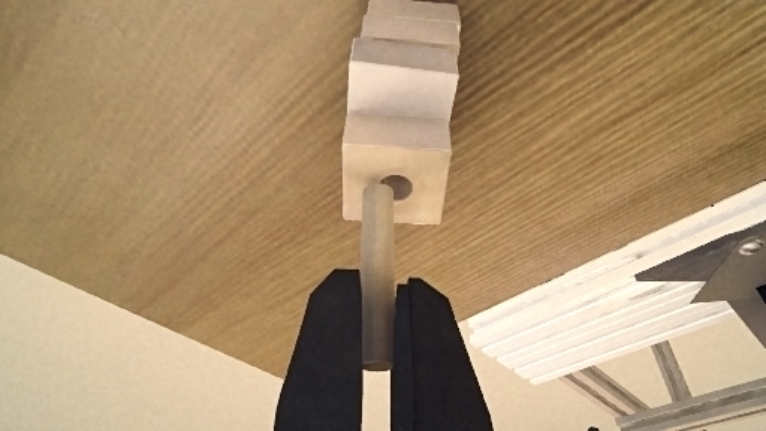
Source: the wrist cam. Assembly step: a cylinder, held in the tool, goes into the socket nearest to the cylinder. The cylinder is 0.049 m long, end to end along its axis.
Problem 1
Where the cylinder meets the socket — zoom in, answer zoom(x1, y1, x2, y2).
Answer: zoom(300, 160, 460, 320)
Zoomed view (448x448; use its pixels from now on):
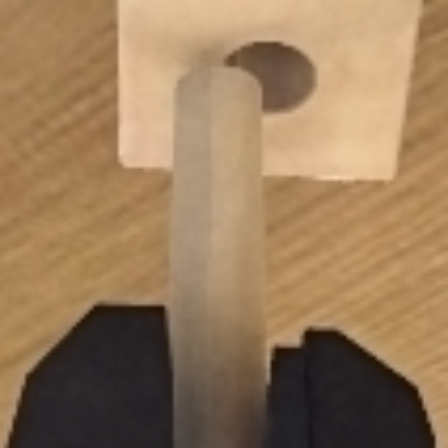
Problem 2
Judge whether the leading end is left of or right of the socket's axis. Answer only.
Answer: Left
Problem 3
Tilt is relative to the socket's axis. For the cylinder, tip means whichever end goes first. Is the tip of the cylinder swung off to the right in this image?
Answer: No.
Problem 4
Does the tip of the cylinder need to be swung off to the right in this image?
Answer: Yes.
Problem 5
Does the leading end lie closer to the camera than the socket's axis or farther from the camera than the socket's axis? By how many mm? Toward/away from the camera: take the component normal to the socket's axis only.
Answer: 0.4 mm closer
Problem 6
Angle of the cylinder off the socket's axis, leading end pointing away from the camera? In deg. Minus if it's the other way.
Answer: -13
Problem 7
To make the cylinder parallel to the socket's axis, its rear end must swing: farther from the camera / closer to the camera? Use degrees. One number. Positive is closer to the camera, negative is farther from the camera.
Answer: +13
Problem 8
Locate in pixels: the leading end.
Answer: (218, 90)
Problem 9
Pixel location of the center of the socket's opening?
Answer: (267, 79)
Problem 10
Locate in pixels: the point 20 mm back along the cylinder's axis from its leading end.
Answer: (217, 265)
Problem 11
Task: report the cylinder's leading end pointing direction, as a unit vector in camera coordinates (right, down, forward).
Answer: [0.00, -0.85, 0.53]
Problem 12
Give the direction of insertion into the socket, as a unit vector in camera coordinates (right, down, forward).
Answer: [0.03, -0.71, 0.71]
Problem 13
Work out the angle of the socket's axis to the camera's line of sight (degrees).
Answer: 42
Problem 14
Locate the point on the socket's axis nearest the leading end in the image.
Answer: (267, 95)
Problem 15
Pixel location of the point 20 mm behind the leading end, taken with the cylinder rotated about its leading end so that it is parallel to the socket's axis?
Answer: (209, 238)
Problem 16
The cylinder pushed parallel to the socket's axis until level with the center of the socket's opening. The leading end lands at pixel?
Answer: (219, 74)
